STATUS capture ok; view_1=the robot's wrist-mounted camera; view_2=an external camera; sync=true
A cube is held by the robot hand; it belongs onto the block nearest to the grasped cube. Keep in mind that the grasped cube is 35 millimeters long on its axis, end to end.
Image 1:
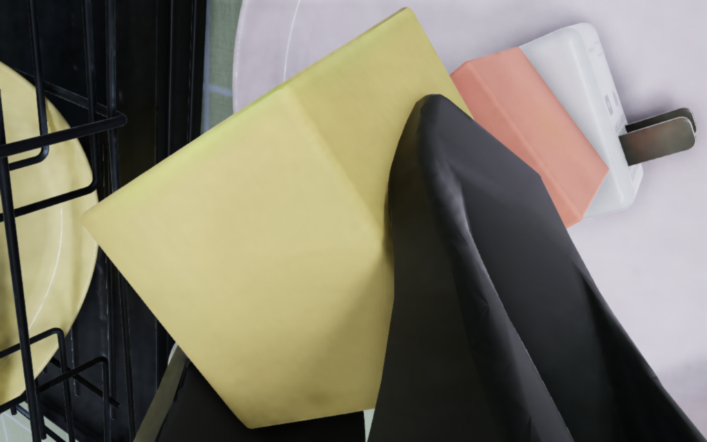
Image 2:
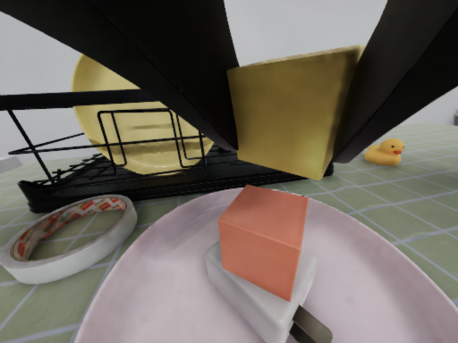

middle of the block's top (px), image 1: x=450, y=190
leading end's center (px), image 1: x=375, y=162
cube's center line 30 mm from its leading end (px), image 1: x=280, y=272
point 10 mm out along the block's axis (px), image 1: x=430, y=206
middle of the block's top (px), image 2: x=266, y=207
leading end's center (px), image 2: x=289, y=150
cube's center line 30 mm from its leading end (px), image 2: x=294, y=73
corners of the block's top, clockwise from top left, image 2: x=246, y=183, x=309, y=196, x=302, y=249, x=216, y=219
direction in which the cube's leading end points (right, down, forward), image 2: [0.16, 0.81, 0.57]
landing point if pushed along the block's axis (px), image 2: x=283, y=198
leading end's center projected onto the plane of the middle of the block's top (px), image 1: x=440, y=128
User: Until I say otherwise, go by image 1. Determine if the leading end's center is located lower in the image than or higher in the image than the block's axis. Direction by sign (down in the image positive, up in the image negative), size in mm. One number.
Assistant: -12.0
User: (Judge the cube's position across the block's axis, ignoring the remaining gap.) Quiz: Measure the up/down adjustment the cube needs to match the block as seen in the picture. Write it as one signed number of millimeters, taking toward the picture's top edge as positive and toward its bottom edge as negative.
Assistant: -12.0 mm
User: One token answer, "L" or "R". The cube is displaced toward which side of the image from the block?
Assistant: L
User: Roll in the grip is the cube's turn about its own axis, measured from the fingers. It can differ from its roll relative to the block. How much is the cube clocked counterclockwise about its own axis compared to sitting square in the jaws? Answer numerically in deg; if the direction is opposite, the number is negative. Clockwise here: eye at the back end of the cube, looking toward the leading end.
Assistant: -11
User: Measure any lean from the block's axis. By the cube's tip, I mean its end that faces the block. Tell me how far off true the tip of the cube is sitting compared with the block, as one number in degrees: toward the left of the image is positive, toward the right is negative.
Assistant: 7°
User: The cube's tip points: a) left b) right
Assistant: a
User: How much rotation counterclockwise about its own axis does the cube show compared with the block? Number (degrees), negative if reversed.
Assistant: -11
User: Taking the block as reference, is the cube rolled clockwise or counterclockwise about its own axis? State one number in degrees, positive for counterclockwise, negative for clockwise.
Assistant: -11
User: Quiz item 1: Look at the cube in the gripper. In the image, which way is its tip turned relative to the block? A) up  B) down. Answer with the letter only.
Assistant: A
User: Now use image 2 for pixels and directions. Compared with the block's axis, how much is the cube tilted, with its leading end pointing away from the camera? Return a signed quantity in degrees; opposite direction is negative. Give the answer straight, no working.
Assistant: +11
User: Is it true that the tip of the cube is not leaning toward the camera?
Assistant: Yes
